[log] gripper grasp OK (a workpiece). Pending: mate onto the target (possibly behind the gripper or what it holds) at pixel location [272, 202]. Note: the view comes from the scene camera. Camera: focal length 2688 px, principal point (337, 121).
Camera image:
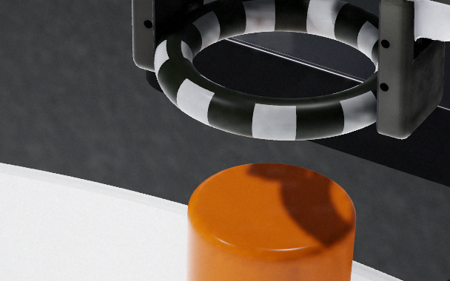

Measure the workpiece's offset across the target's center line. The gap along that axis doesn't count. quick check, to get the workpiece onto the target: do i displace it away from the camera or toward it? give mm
toward the camera, 1.7 mm
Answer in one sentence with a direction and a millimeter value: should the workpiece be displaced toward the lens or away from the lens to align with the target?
It should be displaced 1.7 mm toward the lens.
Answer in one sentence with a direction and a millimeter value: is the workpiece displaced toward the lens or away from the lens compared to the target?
It is displaced 1.7 mm away from the lens.
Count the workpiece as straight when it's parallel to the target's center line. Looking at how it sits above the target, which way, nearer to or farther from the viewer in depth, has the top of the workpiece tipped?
Away from the viewer
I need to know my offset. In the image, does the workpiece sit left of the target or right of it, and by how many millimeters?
Right of it, 1.0 mm
